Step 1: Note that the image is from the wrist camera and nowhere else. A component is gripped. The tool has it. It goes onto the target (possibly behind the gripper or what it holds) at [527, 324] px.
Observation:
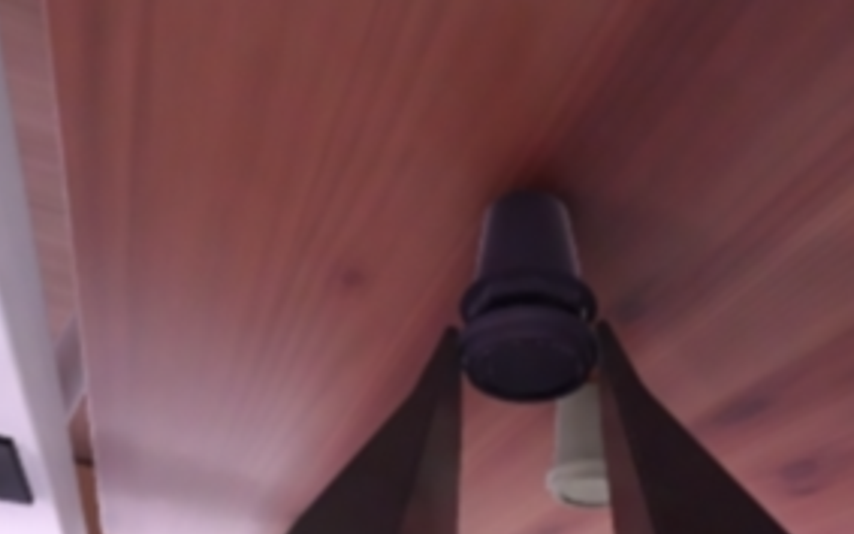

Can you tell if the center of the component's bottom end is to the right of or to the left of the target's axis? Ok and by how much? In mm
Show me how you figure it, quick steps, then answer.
Leading end at (526, 348), target at (527, 324)
Gap along the axis ≈ 5.7 mm
Pushed straight on, it lands at (526, 330)
Its miss has a component of 1.0 px left
Scale that way ≈ 3.9 px/mm
Offset = 1.0 / 3.9 = 0.3 mm
Final answer: 0.3 mm left
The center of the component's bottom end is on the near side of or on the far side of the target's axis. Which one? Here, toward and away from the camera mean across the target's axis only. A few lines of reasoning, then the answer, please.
Leading end at (526, 348), target at (527, 324)
Gap along the axis ≈ 5.7 mm
Pushed straight on, it lands at (526, 330)
Its miss has a component of 5.0 px to the far side
Scale that way ≈ 2.25 px/mm
Offset = 5.0 / 2.25 = 2.2 mm
Final answer: Far side
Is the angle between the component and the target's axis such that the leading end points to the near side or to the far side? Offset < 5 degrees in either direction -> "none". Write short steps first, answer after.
Leading end at (526, 348)
10 mm back along its center line: (527, 382)
If it were straight, that would be at (527, 383)
The difference has a component of 0.3 px to the near side
At about 2.11 px/mm, that's 0.3 / 2.11 = 0.1 mm
Its rear end leans asin(0.1 / 10) = 1° that way, so its leading end points to the far side
Final answer: none
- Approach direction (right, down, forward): [0.05, -0.77, 0.64]
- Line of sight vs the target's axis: 55 degrees
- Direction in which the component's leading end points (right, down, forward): [0.05, -0.76, 0.65]
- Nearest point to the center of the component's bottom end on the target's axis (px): (527, 343)
